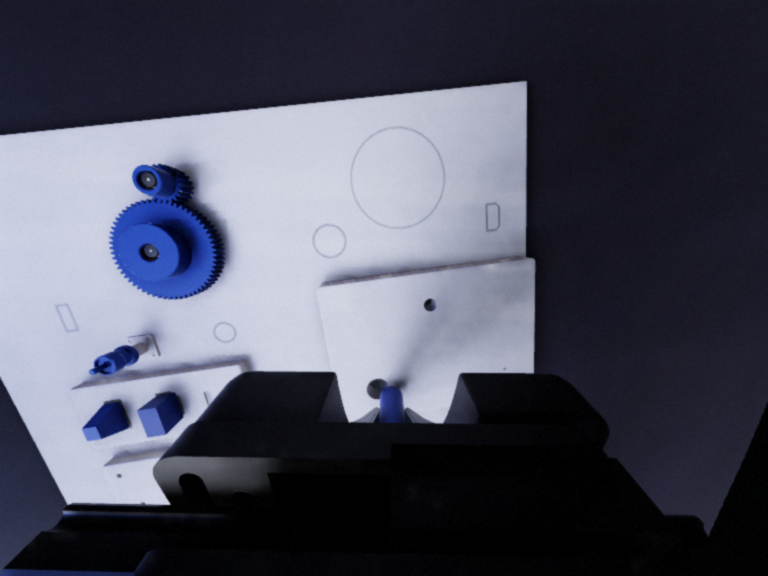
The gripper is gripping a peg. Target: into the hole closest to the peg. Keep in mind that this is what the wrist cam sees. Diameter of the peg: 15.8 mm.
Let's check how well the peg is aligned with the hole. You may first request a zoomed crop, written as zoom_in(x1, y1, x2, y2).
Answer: zoom_in(340, 350, 440, 450)
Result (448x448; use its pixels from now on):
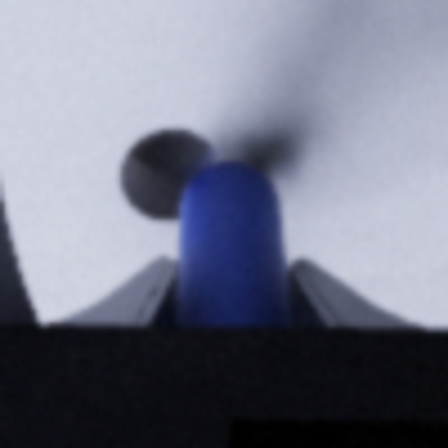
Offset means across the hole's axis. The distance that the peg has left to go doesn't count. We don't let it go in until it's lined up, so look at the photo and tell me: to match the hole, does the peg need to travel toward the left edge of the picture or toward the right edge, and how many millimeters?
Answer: Toward the left edge, 8.8 mm
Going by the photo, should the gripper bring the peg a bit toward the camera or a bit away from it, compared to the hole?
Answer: A bit toward the camera, 2.6 mm.
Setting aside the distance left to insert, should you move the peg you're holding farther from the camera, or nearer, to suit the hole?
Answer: Nearer
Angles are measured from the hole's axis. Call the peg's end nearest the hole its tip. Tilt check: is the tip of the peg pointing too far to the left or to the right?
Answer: right
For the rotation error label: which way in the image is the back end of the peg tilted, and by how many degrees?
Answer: Left, 4°
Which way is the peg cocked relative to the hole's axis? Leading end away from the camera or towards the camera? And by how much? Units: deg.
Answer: away, 10 degrees
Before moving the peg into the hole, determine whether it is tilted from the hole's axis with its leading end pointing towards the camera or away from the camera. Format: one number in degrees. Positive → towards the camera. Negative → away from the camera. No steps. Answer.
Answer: -10
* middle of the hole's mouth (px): x=172, y=175
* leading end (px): x=230, y=208
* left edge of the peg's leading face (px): x=181, y=213
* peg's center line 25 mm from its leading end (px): x=232, y=300
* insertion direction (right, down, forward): [-0.07, -0.21, 0.98]
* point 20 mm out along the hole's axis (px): x=178, y=261
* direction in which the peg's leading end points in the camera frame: [0.02, -0.05, 1.00]
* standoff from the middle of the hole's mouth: 6.4 mm
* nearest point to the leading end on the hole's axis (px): x=174, y=201
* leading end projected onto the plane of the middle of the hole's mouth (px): x=226, y=182
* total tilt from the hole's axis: 11 degrees
